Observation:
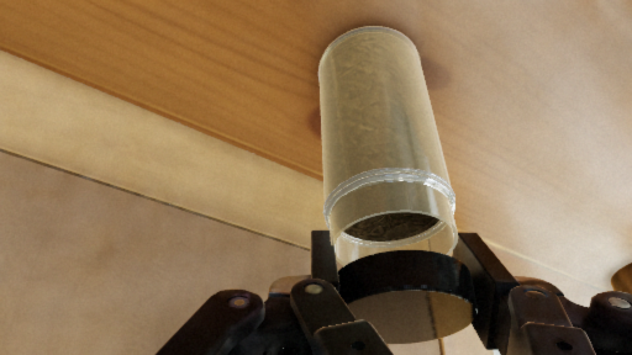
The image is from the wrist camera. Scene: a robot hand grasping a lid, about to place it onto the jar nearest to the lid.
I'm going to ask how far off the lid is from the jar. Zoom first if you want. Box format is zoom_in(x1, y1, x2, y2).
zoom_in(280, 50, 540, 310)
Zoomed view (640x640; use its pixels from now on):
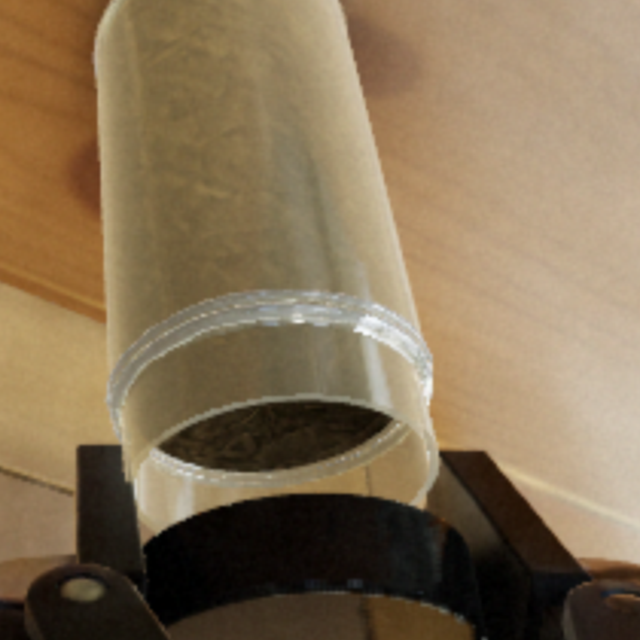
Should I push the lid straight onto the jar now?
Not yet. Move the lid 1.12 cm toward the viewer. Then guide it straight on.
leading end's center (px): (294,576)
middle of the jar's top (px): (280,482)
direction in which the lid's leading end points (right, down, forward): [0.00, -0.79, 0.62]
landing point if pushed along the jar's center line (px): (287,523)
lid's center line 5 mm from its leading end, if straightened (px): (299,611)
